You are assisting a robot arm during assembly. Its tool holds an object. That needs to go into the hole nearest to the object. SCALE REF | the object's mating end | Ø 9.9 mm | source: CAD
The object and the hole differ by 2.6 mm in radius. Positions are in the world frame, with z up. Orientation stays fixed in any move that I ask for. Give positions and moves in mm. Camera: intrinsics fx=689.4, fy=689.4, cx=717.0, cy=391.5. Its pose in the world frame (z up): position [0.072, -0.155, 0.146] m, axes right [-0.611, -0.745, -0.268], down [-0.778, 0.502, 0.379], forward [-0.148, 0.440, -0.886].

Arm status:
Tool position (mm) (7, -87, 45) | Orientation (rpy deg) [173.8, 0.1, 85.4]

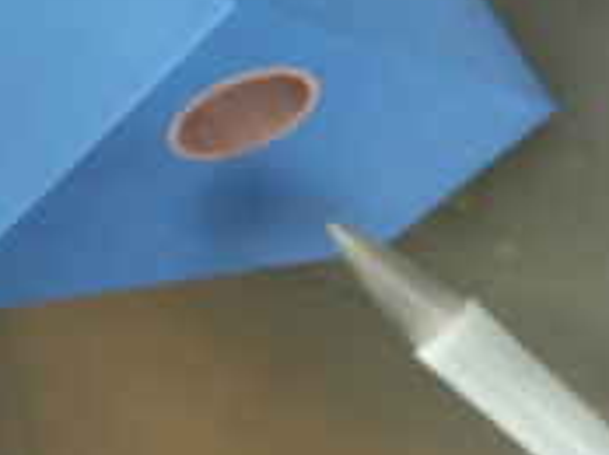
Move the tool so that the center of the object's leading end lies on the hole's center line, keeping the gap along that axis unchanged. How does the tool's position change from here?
(0, 1, -2)
